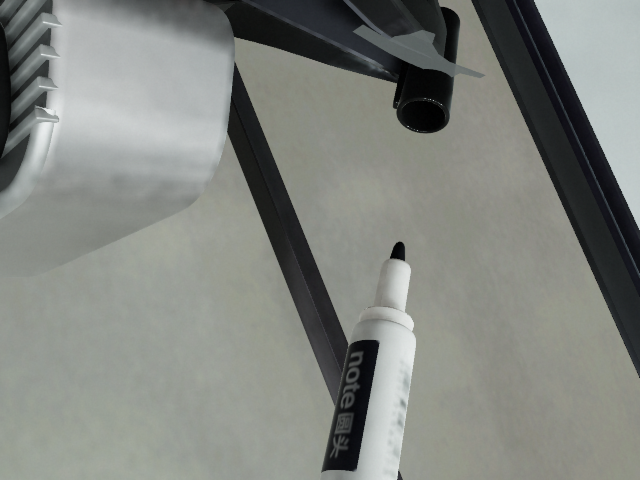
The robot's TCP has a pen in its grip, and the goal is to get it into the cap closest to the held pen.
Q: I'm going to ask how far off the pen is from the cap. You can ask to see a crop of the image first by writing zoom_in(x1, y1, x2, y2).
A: zoom_in(220, 0, 600, 380)
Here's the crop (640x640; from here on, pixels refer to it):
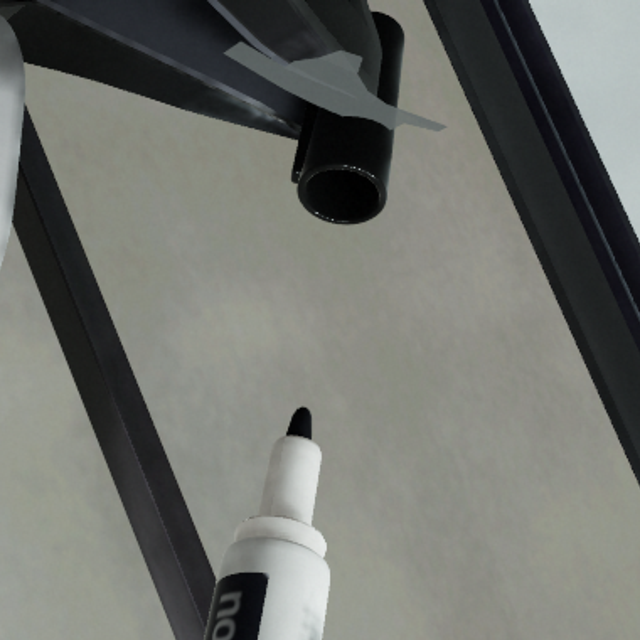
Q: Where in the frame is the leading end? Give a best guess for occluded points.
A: (303, 408)
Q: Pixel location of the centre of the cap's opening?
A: (341, 196)
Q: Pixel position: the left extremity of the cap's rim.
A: (304, 190)
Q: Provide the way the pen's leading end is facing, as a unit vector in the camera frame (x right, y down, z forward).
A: [0.21, -0.80, 0.57]
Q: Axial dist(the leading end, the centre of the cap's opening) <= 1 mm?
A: no
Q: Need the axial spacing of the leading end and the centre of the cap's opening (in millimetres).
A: 34.5 mm
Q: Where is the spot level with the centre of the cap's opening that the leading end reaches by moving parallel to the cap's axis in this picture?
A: (337, 230)
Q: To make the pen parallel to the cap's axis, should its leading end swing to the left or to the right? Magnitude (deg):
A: 0°
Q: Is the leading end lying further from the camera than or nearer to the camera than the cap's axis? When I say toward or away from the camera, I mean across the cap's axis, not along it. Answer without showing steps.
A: further
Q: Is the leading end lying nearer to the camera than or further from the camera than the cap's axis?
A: further
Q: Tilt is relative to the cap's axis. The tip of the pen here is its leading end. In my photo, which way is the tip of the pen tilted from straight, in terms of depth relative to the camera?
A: Away from the camera
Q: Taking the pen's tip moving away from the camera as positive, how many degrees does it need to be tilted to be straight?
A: -6°
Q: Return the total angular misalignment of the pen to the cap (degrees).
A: 6°
